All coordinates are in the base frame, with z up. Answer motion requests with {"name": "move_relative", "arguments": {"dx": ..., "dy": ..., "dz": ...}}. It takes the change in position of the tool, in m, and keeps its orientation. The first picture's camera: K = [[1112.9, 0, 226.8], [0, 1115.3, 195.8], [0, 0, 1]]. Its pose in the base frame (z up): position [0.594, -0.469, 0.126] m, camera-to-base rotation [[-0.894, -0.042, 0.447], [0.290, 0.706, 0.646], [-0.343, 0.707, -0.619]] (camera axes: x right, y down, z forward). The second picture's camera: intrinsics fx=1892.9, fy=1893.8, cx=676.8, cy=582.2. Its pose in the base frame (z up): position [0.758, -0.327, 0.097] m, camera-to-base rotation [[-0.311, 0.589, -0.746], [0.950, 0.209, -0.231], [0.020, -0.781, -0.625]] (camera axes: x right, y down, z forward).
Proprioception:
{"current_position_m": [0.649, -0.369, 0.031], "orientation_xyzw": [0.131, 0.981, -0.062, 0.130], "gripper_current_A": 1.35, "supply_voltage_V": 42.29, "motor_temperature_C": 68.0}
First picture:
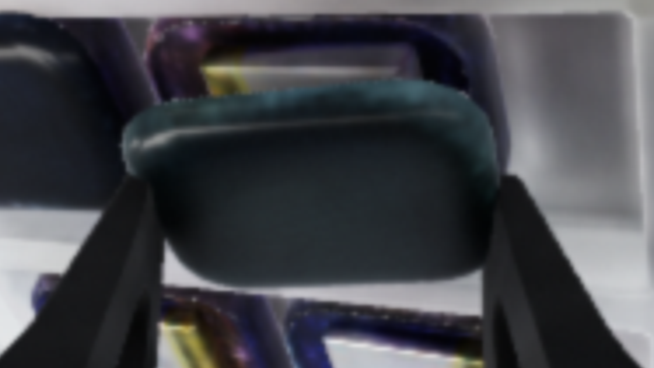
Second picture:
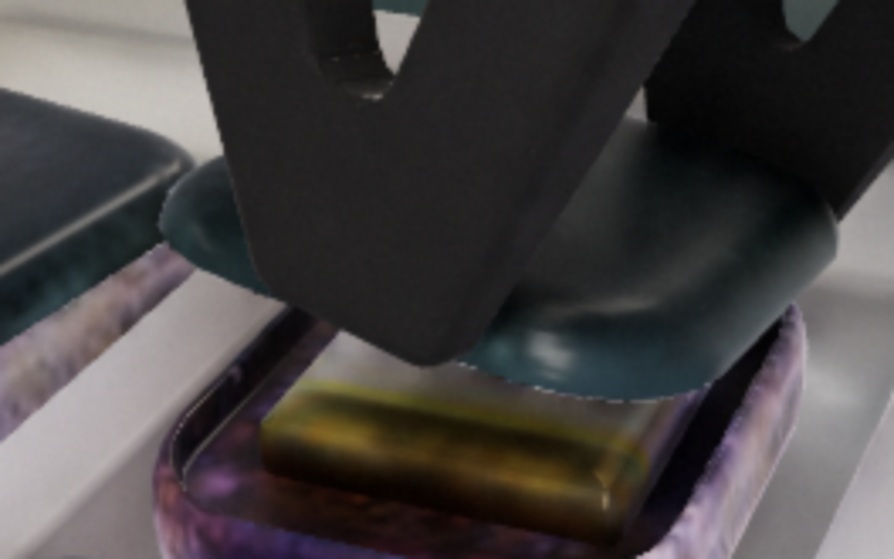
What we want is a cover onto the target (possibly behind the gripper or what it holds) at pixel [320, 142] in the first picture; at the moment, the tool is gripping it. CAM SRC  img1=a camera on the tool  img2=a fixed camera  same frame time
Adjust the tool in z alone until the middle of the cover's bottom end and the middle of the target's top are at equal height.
{"name": "move_relative", "arguments": {"dx": 0.000, "dy": 0.000, "dz": -0.009}}
